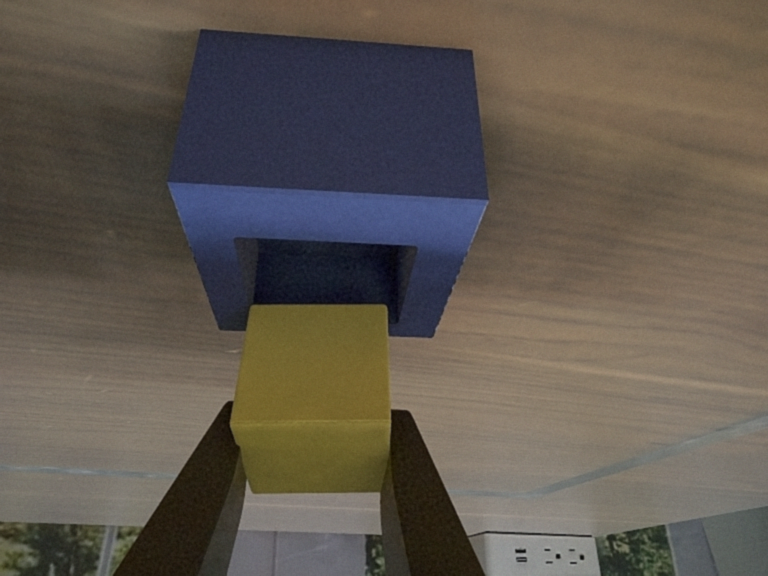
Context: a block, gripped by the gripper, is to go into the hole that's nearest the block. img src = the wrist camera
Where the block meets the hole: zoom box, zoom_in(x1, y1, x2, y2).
zoom_in(120, 140, 490, 510)
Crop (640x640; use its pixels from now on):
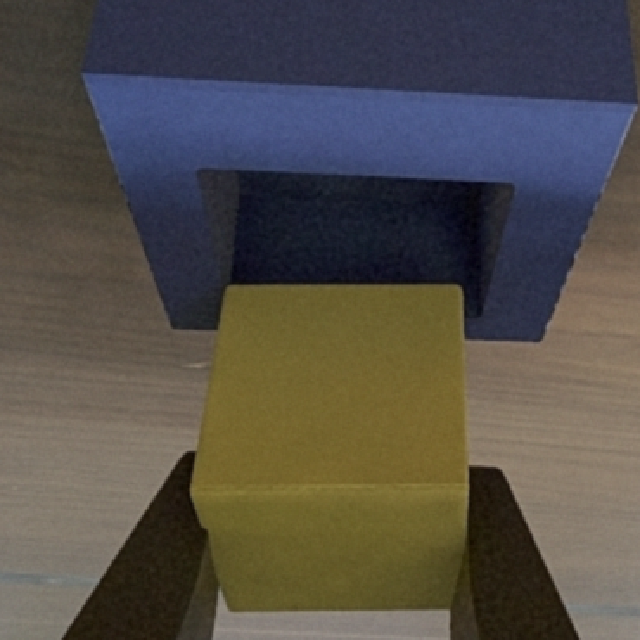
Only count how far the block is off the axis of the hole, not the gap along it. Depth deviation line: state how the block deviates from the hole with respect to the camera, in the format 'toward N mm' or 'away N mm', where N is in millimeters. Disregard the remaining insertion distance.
away 17.4 mm
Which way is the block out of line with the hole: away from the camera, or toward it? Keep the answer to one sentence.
It is out of line away from the camera.
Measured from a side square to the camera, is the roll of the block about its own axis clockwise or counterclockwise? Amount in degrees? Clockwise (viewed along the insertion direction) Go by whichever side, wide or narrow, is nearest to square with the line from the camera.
5 degrees counterclockwise
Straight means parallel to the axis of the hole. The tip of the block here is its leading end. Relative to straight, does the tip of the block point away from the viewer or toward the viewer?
away
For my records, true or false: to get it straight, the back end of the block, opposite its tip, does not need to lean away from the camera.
False
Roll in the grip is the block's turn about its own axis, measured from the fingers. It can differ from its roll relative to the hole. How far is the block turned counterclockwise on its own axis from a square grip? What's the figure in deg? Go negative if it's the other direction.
5
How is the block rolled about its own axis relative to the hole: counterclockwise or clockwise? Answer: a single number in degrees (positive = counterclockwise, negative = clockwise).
4
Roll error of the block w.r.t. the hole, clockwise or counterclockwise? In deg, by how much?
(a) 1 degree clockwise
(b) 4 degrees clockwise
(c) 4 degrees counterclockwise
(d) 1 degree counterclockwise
c
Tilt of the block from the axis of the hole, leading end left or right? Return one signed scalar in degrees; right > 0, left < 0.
0
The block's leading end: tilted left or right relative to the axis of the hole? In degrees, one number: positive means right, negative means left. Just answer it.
0
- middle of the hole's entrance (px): (356, 253)
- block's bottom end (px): (350, 354)
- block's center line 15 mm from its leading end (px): (342, 470)
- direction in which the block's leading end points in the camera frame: [-0.02, -0.73, 0.69]
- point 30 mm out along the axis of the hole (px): (341, 560)
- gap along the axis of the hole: 3.4 mm
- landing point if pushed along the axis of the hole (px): (351, 326)
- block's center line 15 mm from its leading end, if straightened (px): (343, 485)
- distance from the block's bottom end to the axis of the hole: 17.4 mm
